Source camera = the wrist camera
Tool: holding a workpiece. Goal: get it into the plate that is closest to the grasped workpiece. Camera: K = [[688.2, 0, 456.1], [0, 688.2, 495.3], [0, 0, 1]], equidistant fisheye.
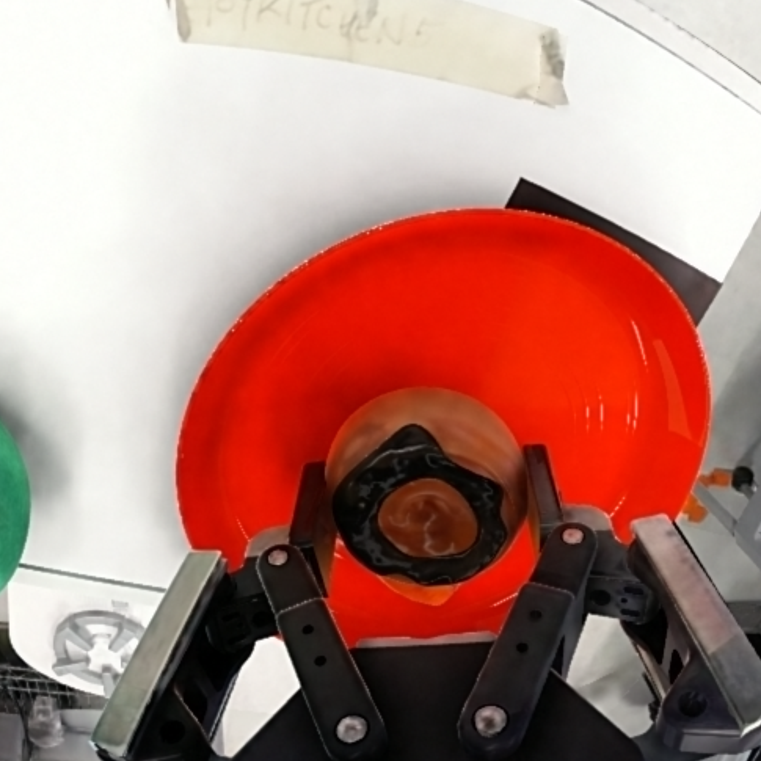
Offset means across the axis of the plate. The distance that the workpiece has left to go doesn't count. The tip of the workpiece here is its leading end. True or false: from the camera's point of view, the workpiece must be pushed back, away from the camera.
True

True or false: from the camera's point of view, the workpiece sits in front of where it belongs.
True

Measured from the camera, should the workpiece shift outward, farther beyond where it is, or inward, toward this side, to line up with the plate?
Outward

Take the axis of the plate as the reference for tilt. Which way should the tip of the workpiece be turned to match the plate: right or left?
Left

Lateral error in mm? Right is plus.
-7.8 mm
